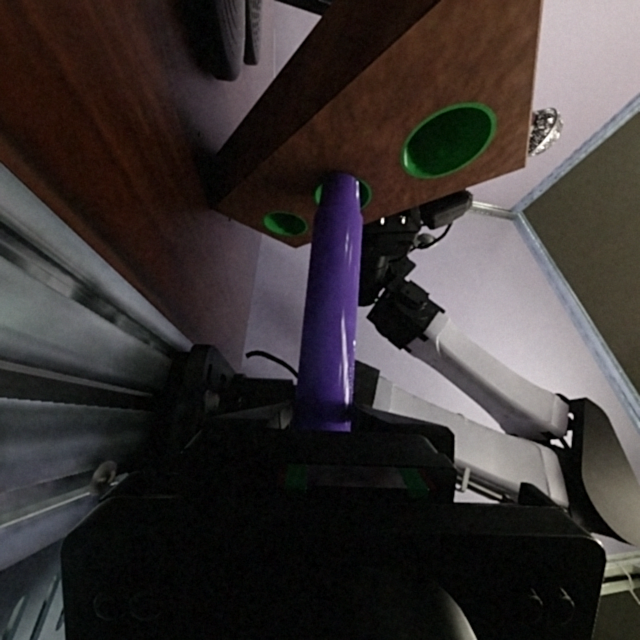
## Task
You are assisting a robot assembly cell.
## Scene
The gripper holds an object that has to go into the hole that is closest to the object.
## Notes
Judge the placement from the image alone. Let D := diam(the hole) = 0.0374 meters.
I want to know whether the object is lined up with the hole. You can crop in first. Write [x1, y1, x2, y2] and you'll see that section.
[130, 40, 450, 360]
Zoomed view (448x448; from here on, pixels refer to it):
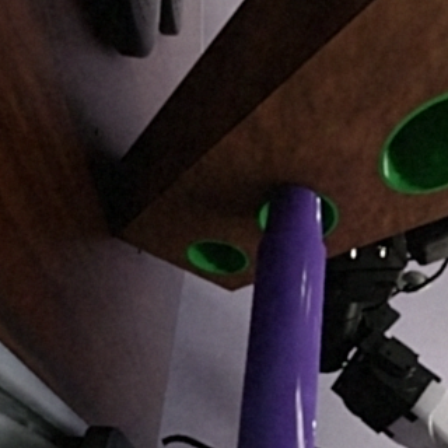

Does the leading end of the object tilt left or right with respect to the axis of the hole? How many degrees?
right, 1 degree

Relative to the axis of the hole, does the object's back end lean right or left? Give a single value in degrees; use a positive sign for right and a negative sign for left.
-1

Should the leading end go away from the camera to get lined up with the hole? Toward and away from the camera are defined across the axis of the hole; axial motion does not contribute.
yes

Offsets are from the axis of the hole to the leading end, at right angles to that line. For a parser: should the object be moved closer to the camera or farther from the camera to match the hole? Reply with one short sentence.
It should be moved farther from the camera.
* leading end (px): x=294, y=205
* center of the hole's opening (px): x=296, y=220
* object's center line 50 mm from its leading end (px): x=286, y=309
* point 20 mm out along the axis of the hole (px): x=294, y=258
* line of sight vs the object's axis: 53 degrees
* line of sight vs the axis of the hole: 55 degrees
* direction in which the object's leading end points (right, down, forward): [0.08, -0.99, 0.07]
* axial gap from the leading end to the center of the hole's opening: 0.9 mm
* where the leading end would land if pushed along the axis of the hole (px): x=294, y=203
